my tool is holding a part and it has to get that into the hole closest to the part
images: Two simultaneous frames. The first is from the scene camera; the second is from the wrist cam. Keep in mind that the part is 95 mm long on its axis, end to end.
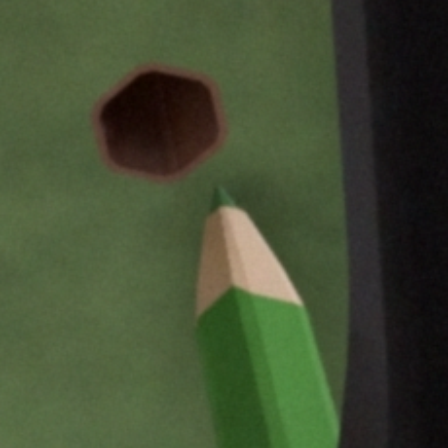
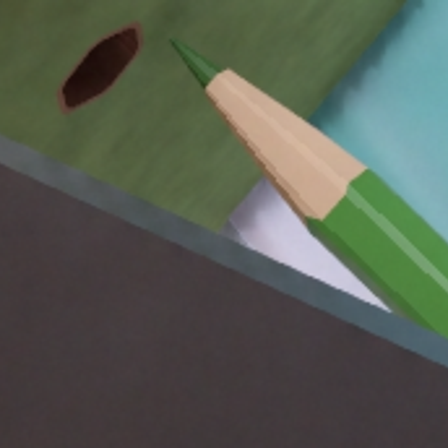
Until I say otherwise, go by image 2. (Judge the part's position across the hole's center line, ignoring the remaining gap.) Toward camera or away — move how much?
1.8 mm toward the camera.
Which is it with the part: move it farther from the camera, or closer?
Move it closer to the camera, 1.8 mm.
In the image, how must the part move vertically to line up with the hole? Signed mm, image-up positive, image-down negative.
-6.0 mm
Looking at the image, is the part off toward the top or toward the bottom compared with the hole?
It's off toward the top of the image.
